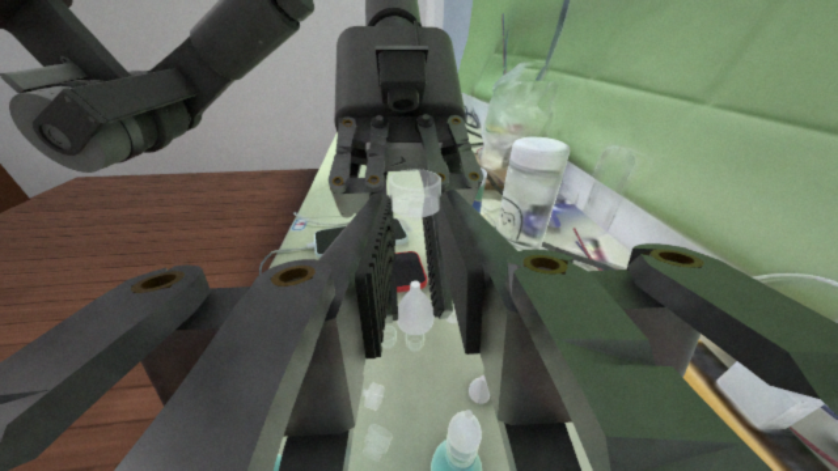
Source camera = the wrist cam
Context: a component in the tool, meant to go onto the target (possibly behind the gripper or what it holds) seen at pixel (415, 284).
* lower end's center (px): (415, 217)
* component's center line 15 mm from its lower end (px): (415, 183)
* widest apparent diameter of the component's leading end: 13 px
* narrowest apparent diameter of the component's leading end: 7 px
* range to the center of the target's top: 13.8 cm
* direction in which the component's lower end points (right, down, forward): [0.00, 0.82, 0.57]
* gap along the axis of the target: 38.0 mm
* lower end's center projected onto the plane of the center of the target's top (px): (415, 286)
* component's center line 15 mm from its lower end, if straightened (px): (415, 183)
